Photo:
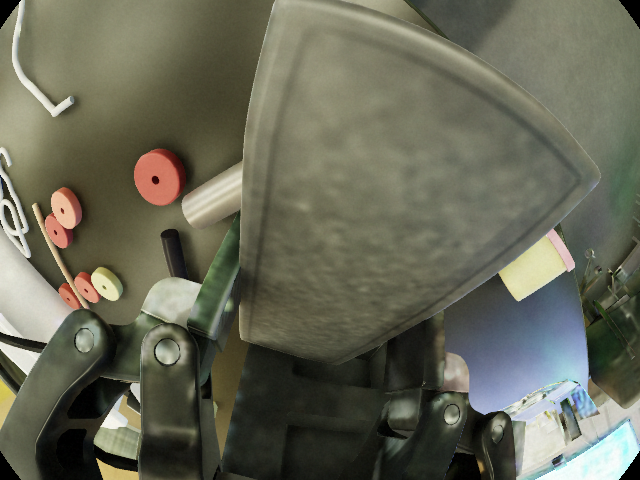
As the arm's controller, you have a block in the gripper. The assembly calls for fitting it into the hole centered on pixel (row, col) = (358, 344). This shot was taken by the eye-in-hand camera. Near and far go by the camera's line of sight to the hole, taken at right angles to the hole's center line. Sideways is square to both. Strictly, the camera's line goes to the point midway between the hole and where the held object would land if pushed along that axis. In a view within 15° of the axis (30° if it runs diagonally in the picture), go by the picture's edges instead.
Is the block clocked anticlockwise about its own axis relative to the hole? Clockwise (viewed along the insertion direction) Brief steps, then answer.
Across its leading end, its midline runs from [247, 313] to [341, 339]
Matched to the hole, that would run from [247, 314] to [341, 337]
So it's rolled about 2° clockwise
Answer: No
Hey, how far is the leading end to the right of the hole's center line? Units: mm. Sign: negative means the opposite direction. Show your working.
Leading end at [295, 327], hole at [344, 358]
Gap along the axis ≈ 5.4 mm
Pushed straight in, it lands at [292, 333]
Its miss has a component of 57.3 px to the left
Scale that way ≈ 1.94 px/mm
Offset = 57.3 / 1.94 = 29.5 mm
Answer: -29.5
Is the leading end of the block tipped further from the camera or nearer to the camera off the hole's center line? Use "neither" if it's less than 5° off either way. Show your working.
If it were straight, the block would be seen about 40° from end-on
It's seen about 20° from end-on
Its tail end leans 40 - 20 = 20° nearer to the camera, so its leading end points further from the camera
Answer: Further
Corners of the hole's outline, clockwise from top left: [297, 323], [384, 342], [391, 390], [291, 375]
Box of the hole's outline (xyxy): [291, 323, 391, 390]
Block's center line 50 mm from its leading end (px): [323, 285]
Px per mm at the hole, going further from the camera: 1.5
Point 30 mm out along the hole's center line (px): [370, 324]
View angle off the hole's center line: 39°
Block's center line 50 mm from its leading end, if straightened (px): [330, 250]
